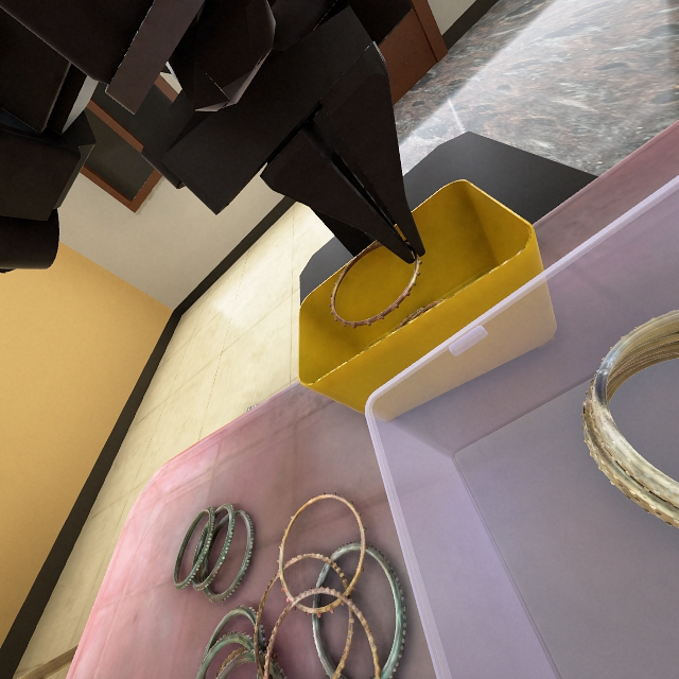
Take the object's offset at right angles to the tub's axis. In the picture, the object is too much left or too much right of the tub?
Too much left
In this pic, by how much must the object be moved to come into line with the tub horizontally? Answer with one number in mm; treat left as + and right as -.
-4.3 mm
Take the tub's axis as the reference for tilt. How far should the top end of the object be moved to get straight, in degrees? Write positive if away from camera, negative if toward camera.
+5°
